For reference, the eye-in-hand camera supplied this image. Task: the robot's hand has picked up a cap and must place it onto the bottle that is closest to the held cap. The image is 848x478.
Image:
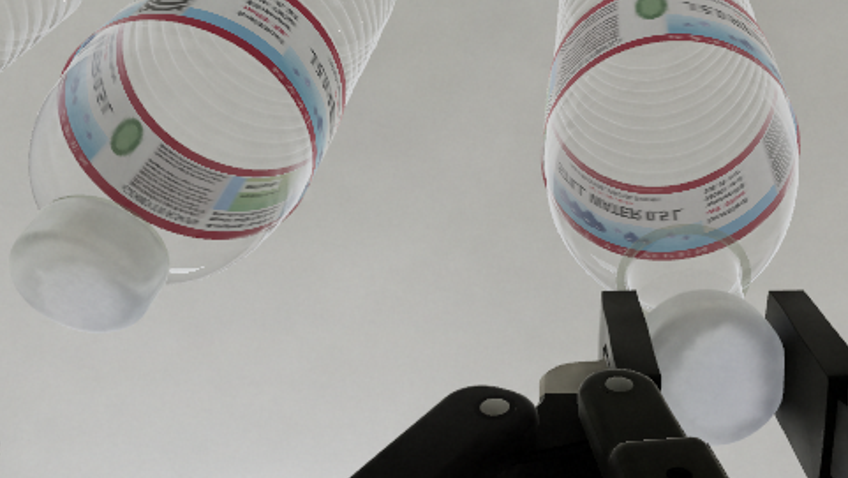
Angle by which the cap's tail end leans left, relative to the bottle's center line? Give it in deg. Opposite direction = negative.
-8
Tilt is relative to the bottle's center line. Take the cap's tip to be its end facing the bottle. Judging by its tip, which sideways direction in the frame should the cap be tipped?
Right
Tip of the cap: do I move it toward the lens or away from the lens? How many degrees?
Toward the lens, 27°
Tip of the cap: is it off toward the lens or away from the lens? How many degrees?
Away from the lens, 27°
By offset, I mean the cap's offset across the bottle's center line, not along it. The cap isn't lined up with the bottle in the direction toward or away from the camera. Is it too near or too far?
Too far
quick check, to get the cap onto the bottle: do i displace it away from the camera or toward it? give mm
toward the camera, 5.8 mm
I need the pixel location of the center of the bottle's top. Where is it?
(687,312)
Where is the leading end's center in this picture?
(702,358)
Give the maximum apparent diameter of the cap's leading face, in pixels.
147 px
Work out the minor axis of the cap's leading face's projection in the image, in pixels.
138 px
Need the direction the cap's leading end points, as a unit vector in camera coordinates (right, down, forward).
[0.01, -0.17, 0.99]
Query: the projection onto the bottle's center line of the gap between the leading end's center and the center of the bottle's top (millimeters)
7.4 mm
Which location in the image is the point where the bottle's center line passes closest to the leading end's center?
(691,338)
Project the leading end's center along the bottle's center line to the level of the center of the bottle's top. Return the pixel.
(698,332)
